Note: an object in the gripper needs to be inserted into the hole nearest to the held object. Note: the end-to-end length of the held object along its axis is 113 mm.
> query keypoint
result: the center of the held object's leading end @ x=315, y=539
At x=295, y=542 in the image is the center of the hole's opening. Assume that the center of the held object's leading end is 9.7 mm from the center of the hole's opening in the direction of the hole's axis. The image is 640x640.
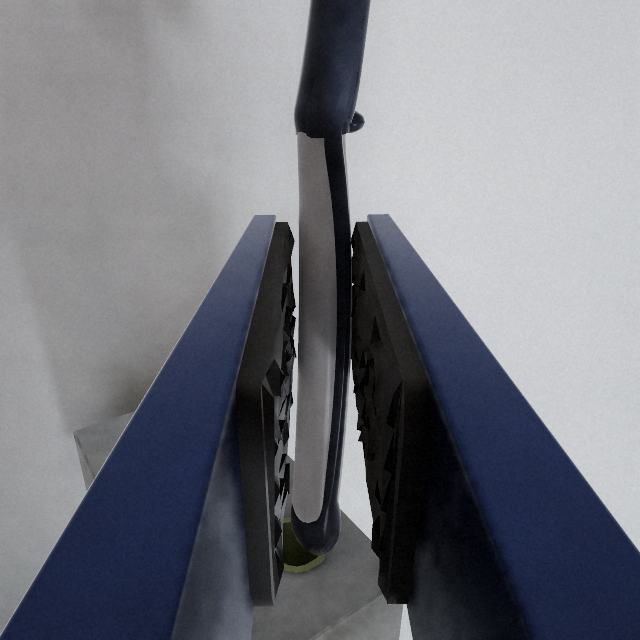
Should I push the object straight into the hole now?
No. Shift the object 4.4 mm left and 8.0 mm to the far side. Then guide it straight in.
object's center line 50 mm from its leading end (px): x=320, y=324
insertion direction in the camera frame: [-0.01, 0.90, 0.43]
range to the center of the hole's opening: 13.1 cm
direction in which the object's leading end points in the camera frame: [-0.02, 0.90, 0.44]
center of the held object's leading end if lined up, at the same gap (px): x=295, y=511
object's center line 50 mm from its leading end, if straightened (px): x=318, y=323
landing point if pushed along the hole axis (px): x=314, y=572
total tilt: 1 deg
